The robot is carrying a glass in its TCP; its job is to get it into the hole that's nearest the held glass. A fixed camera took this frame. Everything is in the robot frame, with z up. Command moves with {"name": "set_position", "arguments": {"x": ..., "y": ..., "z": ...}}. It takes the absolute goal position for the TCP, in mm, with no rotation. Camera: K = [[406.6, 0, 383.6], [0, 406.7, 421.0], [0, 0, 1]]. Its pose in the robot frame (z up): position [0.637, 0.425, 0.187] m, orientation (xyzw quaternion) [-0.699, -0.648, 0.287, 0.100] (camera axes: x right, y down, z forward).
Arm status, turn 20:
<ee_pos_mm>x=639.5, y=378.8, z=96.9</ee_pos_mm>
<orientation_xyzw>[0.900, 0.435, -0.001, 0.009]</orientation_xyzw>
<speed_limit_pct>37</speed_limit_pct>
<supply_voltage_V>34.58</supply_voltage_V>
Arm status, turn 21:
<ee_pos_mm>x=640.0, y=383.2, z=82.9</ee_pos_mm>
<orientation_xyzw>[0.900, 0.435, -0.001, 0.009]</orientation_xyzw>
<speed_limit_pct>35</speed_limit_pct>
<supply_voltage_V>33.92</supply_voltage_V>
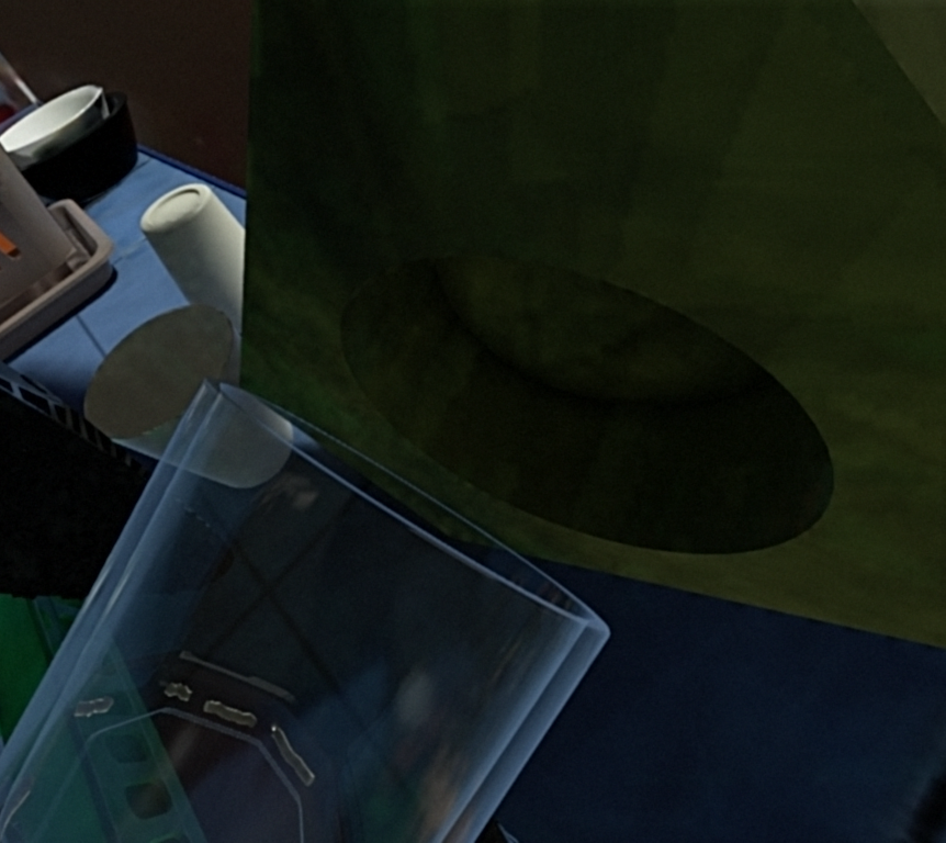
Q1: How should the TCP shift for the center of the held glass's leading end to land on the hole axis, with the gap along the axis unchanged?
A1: {"name": "set_position", "arguments": {"x": 647.8, "y": 395.5, "z": 82.4}}
